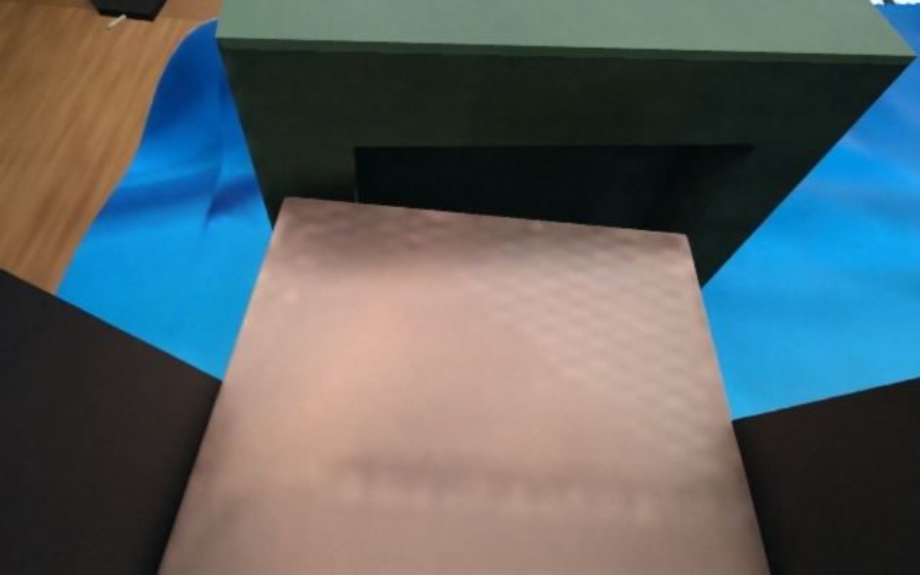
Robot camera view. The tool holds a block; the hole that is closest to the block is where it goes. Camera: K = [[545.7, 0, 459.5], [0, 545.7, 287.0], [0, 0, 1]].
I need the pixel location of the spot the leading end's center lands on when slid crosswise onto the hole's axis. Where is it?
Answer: (528, 302)
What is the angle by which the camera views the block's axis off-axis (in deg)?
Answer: 58°
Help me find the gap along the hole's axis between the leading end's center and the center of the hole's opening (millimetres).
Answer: 7.6 mm
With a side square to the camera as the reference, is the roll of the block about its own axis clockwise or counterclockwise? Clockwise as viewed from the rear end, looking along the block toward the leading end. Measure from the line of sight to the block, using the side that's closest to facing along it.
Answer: clockwise
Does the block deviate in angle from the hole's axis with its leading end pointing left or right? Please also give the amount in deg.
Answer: right, 9°
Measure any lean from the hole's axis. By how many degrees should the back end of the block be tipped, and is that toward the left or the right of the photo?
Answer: 9°, toward the right.
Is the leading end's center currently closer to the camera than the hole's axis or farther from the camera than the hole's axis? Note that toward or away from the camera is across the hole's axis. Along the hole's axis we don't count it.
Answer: farther
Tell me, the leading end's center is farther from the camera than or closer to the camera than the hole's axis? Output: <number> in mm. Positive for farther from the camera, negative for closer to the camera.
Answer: 4.1
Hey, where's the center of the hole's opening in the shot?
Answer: (520, 267)
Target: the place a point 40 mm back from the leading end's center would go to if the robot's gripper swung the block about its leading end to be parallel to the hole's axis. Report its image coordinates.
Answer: (501, 560)
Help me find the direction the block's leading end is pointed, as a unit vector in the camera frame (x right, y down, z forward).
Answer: [0.06, -0.81, 0.58]
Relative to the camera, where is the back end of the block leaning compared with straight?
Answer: Toward the camera
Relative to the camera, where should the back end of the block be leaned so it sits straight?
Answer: Away from the camera
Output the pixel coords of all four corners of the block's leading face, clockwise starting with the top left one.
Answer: (282, 192), (688, 232), (579, 401), (330, 379)
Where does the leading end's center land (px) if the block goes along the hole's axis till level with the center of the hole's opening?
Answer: (463, 288)
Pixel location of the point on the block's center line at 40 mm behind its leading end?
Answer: (455, 559)
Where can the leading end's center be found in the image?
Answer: (468, 323)
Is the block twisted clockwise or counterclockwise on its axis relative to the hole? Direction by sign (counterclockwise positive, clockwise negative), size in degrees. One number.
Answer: 1
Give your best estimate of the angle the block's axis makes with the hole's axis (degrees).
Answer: 11°
